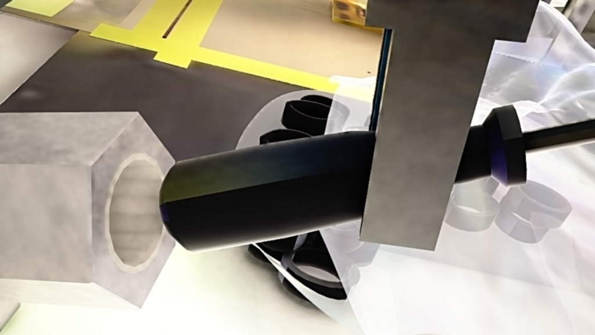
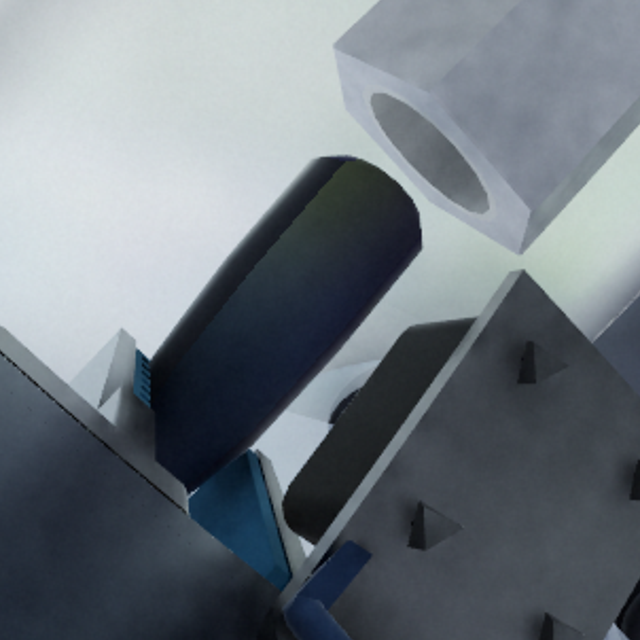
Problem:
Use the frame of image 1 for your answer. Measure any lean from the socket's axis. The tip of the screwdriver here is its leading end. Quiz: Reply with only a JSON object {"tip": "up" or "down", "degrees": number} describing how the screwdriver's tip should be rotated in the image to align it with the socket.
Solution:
{"tip": "up", "degrees": 11}

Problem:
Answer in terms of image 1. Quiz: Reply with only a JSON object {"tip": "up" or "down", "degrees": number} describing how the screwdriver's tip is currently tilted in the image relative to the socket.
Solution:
{"tip": "down", "degrees": 11}

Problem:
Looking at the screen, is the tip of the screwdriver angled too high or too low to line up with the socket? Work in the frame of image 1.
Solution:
Too low

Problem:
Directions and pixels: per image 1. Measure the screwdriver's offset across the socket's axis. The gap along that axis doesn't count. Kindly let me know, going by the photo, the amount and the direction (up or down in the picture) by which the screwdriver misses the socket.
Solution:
Up, 1.5 mm

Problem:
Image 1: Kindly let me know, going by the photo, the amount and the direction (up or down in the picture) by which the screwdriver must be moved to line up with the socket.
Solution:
Down, 1.5 mm

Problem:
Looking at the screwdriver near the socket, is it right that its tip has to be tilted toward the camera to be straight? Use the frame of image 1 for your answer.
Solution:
Yes

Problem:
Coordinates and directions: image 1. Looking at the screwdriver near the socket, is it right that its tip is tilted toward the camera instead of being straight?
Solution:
No

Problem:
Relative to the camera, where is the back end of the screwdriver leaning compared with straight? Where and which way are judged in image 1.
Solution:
Toward the camera

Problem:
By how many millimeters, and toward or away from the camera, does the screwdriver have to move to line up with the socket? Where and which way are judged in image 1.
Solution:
4.6 mm away from the camera.

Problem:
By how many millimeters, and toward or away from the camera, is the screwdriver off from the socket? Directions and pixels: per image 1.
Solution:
4.6 mm toward the camera.

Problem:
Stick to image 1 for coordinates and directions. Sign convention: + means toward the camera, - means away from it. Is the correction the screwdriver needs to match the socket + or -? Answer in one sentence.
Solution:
The correction is -.
